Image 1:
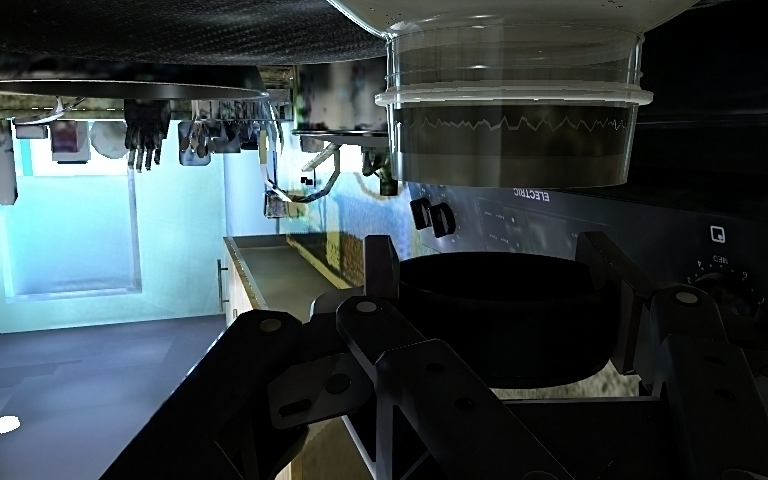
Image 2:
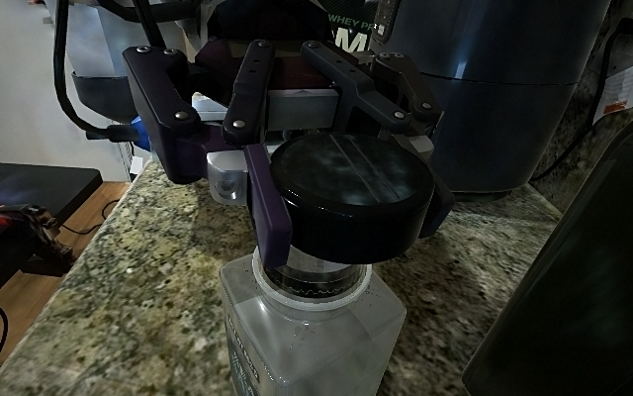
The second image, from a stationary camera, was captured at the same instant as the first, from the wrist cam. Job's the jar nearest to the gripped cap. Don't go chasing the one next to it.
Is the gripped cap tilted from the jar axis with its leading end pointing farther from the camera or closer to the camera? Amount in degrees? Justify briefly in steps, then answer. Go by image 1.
Leading end at (497, 272)
10 mm back along its center line: (496, 311)
If it were straight, that would be at (495, 311)
The difference has a component of 0.0 px closer to the camera
At about 1.13 px/mm, that's 0.0 / 1.13 = 0.0 mm
Its back end leans asin(0.0 / 10) = 0° that way
So: 0 degrees
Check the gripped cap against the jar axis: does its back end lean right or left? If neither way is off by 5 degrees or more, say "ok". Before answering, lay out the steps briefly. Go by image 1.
Leading end at (497, 272)
10 mm back along its center line: (496, 311)
If it were straight, that would be at (495, 311)
The difference has a component of 0.2 px right
At about 4.06 px/mm, that's 0.2 / 4.06 = 0.0 mm
Its back end leans asin(0.0 / 10) = 0° that way
So: ok
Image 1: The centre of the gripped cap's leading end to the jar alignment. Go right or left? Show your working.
Leading end at (497, 272), jar at (505, 178)
Gap along the axis ≈ 24.5 mm
Pushed straight on, it lands at (500, 173)
Its miss has a component of 4.3 px left
Scale that way ≈ 4.48 px/mm
Offset = 4.3 / 4.48 = 1.0 mm
So: Right
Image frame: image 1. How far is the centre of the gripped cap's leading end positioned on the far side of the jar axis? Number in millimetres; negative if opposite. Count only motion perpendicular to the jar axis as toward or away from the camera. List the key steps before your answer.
Image 1: leading end at (497, 272), jar at (505, 178)
Image 2: leading end at (344, 210), jar at (315, 233)
Let g be the gap along the axis, d the offset away from image 1's camera, and s the offset to the right in image 1
s ≈ -1.0 mm
In image 1 it looks 23.2 mm out along the axis: 1.0 g - 0.07 d = 23.2
In image 2 it looks 9.5 mm across the axis (right is positive): 0.61 d + 0.79 s = 9.5
Solving: g = 24.4 mm, d = 16.9 mm
So: 16.9
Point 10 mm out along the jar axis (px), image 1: (503, 224)
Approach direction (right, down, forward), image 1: [0.00, -0.98, -0.17]
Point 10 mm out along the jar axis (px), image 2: (317, 215)
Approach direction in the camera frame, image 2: [-0.08, 0.82, 0.57]
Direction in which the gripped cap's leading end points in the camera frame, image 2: [-0.08, 0.82, 0.57]
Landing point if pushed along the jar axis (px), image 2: (336, 258)
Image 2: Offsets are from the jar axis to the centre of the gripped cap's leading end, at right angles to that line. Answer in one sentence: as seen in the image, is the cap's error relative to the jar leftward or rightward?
Its error is rightward.
